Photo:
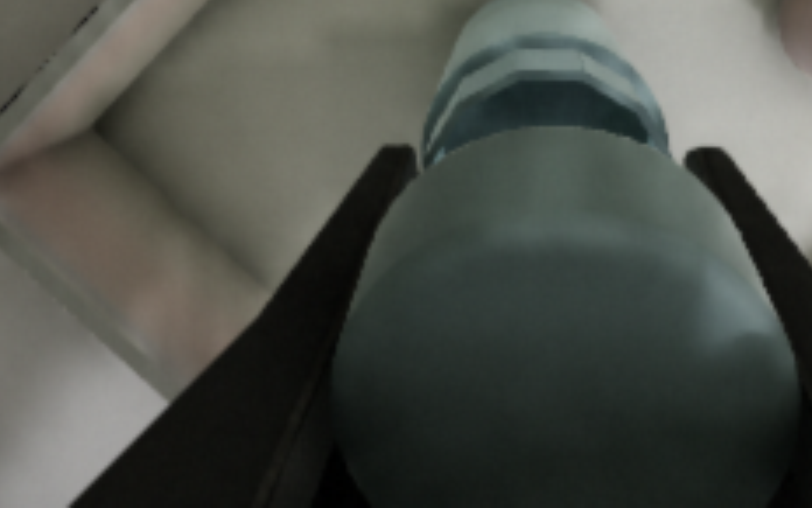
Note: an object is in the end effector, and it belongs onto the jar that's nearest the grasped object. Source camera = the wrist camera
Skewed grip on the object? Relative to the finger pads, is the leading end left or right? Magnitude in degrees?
1° left

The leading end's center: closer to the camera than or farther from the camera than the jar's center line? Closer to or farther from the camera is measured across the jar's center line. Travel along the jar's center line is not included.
Farther

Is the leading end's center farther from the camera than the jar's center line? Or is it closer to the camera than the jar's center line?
Farther

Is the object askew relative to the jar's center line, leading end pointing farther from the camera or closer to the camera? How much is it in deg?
10° closer

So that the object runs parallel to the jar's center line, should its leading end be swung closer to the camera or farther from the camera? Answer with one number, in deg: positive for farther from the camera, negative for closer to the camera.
10
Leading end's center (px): (555, 291)
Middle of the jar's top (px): (548, 194)
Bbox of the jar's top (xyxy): [421, 69, 677, 317]
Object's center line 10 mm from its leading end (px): (559, 368)
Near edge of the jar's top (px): (535, 68)
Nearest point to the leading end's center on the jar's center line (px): (557, 272)
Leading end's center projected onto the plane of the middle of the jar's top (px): (547, 210)
